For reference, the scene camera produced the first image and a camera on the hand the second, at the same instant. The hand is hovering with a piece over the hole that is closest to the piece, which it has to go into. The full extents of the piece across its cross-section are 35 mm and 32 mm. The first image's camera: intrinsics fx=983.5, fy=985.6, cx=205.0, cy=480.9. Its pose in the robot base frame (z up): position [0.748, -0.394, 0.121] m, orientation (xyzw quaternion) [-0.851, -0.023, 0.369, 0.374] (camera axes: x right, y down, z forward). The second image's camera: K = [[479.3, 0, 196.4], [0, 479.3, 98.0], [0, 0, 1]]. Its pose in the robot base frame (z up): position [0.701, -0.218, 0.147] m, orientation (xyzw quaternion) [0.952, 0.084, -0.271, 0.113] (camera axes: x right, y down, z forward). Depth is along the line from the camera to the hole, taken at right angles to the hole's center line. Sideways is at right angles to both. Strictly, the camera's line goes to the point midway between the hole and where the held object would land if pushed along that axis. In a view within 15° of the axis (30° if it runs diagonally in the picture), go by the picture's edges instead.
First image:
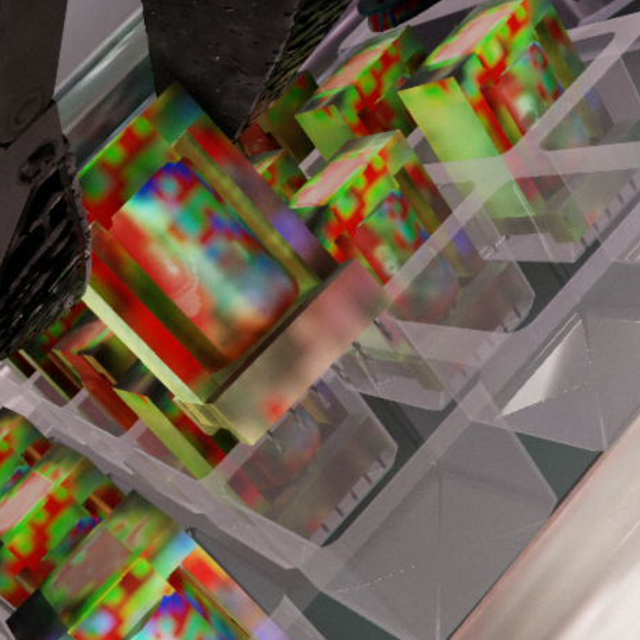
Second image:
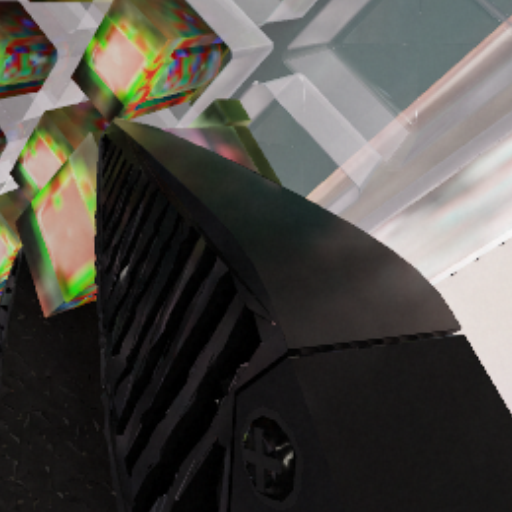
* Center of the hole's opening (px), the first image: (340, 436)
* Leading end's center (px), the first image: (309, 394)
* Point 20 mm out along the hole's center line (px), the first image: (276, 357)
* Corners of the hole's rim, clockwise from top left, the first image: (353, 345), (488, 370), (325, 552), (216, 493)
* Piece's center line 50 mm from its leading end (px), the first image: (105, 174)
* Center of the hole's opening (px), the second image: (259, 179)
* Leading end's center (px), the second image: (243, 192)
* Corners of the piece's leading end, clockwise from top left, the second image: (187, 167), (246, 113), (312, 222), (239, 270)
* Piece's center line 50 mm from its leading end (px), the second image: (76, 227)
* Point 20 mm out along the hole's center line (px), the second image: (224, 205)
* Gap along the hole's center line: 10.6 mm
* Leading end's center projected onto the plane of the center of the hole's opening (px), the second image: (260, 179)
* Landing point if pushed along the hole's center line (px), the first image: (343, 435)

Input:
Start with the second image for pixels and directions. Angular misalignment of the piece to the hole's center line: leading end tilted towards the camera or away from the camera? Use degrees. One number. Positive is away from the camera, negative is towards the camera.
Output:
-1

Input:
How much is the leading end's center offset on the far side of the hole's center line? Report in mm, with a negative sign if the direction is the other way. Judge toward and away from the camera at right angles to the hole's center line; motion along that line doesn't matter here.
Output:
-0.5

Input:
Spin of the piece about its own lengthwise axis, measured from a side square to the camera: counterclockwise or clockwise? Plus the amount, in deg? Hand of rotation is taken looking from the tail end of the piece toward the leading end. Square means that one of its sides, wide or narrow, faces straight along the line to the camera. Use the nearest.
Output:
Counterclockwise, 21 degrees

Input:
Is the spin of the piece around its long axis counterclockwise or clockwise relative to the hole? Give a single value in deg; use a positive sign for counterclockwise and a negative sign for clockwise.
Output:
-4

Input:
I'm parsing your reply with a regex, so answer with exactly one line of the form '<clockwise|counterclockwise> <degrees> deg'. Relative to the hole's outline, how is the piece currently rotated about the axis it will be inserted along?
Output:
clockwise 4 deg

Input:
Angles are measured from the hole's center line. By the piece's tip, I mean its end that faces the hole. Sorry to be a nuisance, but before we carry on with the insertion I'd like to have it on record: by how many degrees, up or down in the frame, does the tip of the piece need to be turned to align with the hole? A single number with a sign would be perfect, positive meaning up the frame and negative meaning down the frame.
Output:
+14°
